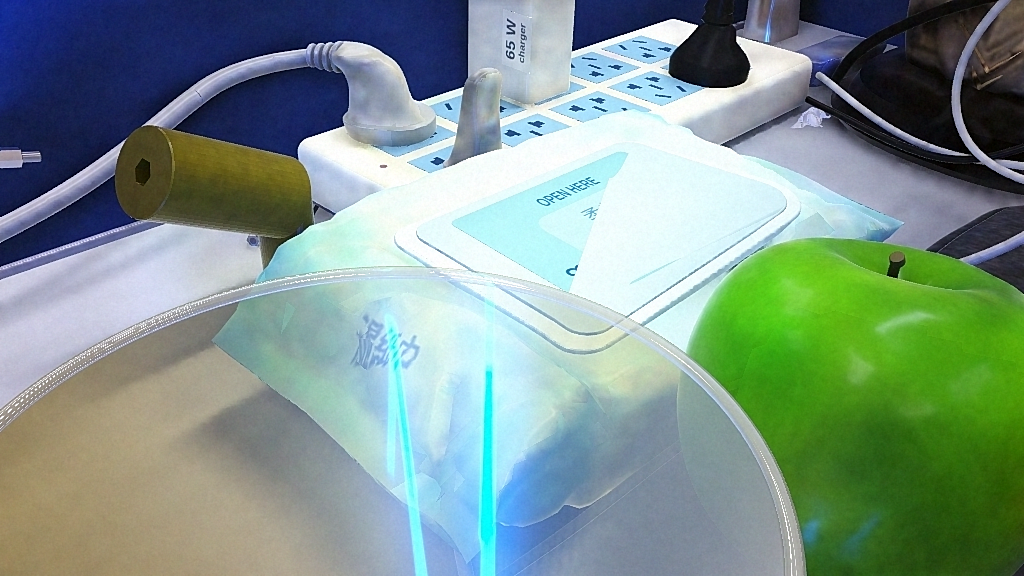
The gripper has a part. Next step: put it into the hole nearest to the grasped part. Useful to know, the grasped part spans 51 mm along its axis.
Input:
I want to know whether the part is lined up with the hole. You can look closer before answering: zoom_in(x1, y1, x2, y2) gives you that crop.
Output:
zoom_in(0, 50, 290, 340)
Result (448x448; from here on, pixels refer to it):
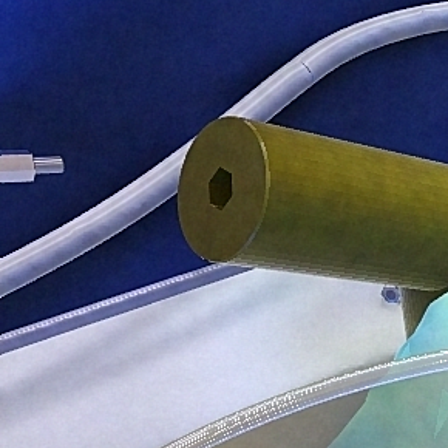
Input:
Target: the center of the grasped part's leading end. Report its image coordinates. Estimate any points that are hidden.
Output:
(61, 164)
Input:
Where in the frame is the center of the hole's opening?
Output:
(220, 188)
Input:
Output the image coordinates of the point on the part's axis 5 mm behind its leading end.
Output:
(30, 165)
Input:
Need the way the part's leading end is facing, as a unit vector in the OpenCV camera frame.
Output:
[0.74, -0.13, 0.66]
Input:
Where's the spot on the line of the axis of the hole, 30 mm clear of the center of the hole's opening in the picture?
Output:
(72, 162)
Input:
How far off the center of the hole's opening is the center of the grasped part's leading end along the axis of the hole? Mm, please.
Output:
34.3 mm
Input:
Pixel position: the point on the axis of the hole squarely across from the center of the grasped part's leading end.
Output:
(48, 158)
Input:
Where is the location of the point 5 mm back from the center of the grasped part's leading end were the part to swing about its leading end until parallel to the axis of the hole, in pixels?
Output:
(33, 159)
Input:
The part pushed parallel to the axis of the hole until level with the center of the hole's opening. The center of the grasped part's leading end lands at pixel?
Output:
(233, 194)
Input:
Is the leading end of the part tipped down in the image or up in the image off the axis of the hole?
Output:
Up
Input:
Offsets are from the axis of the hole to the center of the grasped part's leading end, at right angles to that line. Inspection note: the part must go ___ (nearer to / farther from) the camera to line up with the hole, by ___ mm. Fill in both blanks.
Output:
Farther from, 4.6 mm
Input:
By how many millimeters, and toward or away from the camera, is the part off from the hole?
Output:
4.6 mm toward the camera.
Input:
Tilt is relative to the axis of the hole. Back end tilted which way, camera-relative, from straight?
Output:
Away from the camera.
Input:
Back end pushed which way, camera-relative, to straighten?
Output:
Toward the camera.
